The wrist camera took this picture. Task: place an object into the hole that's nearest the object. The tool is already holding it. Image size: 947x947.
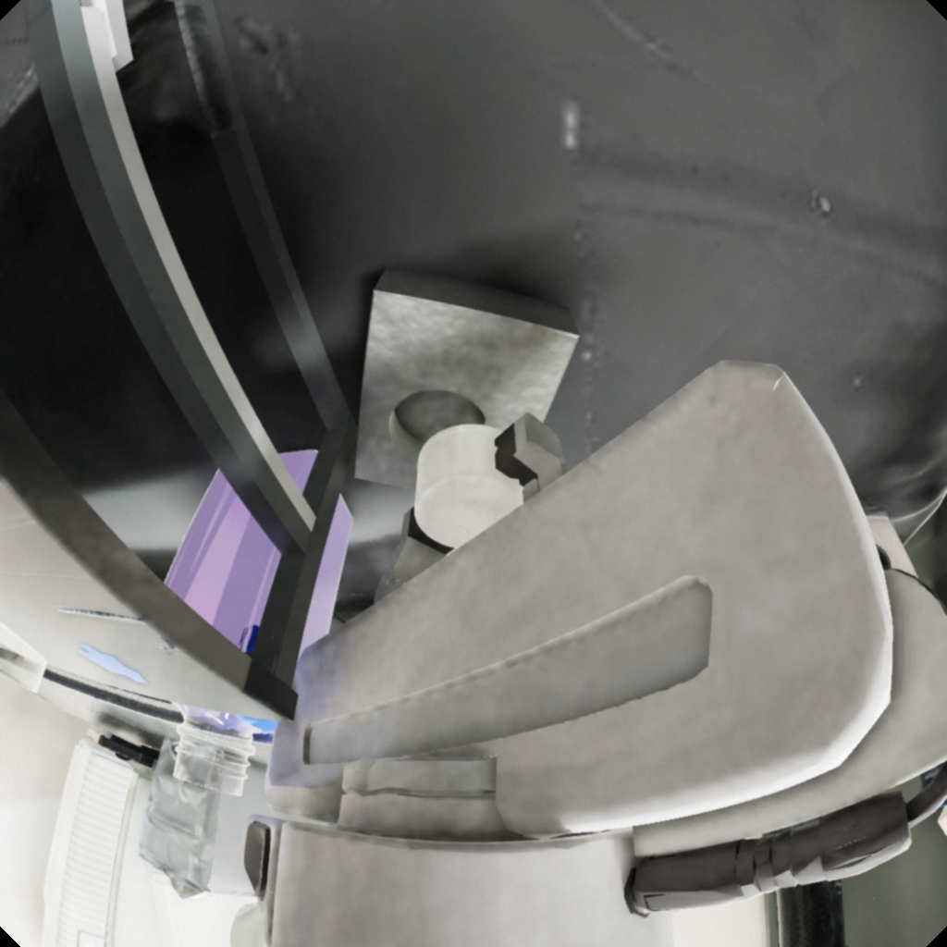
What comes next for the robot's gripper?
Move the object 15.1 mm to the left and 12.9 mm away from the viewer. Then push it straight in.

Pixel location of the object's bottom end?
[472, 465]

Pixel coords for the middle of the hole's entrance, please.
[437, 430]

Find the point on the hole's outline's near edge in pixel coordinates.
[439, 389]

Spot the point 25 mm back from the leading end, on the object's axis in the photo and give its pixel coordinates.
[471, 516]

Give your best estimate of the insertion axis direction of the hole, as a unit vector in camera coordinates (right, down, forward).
[0.02, -0.70, 0.71]

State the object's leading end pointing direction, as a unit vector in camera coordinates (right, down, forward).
[0.01, -0.70, 0.71]

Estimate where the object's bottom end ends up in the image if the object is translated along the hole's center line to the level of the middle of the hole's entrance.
[473, 410]

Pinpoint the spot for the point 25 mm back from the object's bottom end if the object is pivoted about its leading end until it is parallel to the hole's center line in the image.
[470, 517]
